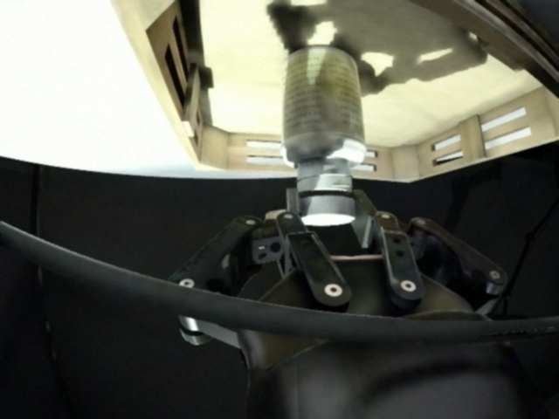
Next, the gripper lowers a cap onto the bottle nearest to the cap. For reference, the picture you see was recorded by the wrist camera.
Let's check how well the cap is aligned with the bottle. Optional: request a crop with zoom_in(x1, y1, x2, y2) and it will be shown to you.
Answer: zoom_in(280, 140, 390, 250)
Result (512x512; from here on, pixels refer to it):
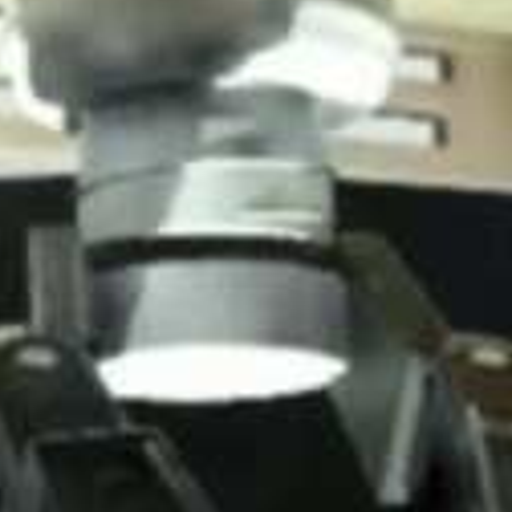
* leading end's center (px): x=206, y=297
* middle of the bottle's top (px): x=206, y=251
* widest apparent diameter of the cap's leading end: 286 px
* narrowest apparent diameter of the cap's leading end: 69 px
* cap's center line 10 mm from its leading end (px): x=208, y=367
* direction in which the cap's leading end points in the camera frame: [0.01, -0.98, 0.22]
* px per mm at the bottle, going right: 7.3
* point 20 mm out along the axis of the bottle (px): x=207, y=398
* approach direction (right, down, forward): [0.00, -1.00, 0.08]
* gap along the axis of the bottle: 5.8 mm
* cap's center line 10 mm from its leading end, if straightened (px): x=207, y=368
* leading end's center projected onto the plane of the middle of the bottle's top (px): x=205, y=255
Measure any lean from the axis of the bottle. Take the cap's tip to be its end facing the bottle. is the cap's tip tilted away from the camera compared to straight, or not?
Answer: yes
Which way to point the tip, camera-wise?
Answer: Toward the camera.
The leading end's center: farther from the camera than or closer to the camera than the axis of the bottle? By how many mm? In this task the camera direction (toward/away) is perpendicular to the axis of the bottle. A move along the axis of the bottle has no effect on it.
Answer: Hard to tell from this view: somewhere between 3.0 mm closer and 14.0 mm farther. I'd look again from closer, or from another side.
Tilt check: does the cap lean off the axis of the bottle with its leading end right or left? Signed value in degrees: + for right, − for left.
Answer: -1
